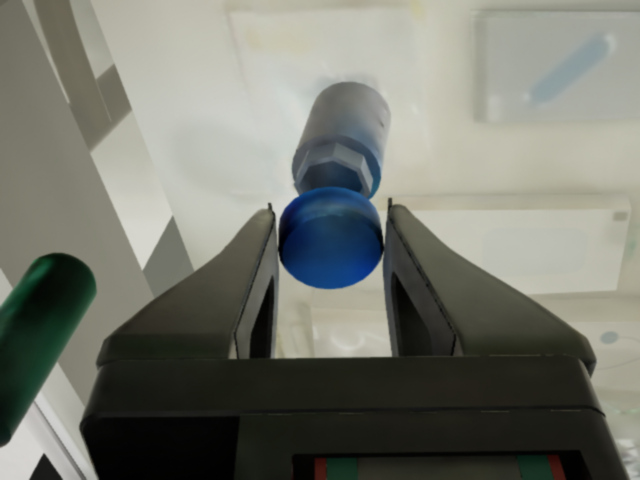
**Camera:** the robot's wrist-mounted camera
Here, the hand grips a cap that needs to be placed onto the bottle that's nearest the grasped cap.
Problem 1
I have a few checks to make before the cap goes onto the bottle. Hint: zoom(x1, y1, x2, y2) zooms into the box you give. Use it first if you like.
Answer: zoom(280, 160, 450, 330)
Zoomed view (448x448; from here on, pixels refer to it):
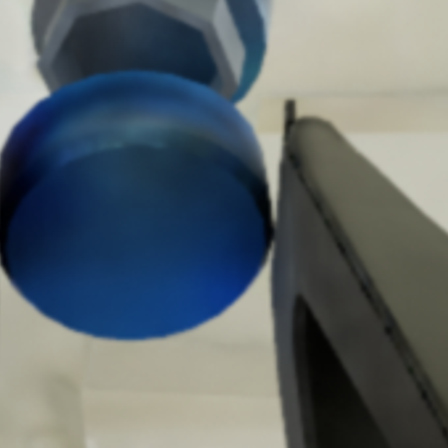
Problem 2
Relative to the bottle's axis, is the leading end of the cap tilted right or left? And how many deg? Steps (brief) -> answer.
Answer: Leading end at (130, 179)
10 mm back along its center line: (135, 248)
If it were straight, that would be at (113, 246)
The difference has a component of 22.3 px right
At about 10.84 px/mm, that's 22.3 / 10.84 = 2.1 mm
Its tail end leans asin(2.1 / 10) = 12° that way, so its leading end points left
Final answer: left, 12°
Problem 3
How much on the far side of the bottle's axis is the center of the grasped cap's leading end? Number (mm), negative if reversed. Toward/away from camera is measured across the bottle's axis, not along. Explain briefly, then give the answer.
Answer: Leading end at (130, 179), bottle at (137, 75)
Gap along the axis ≈ 14.6 mm
Pushed straight on, it lands at (153, 92)
Its miss has a component of 11.2 px away from the camera
Scale that way ≈ 7.88 px/mm
Offset = 11.2 / 7.88 = 1.4 mm
Final answer: 1.4
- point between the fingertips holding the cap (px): (131, 177)
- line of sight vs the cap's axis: 39°
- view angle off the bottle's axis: 36°
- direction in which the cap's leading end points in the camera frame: [-0.04, -0.64, 0.76]
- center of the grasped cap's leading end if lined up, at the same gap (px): (112, 163)
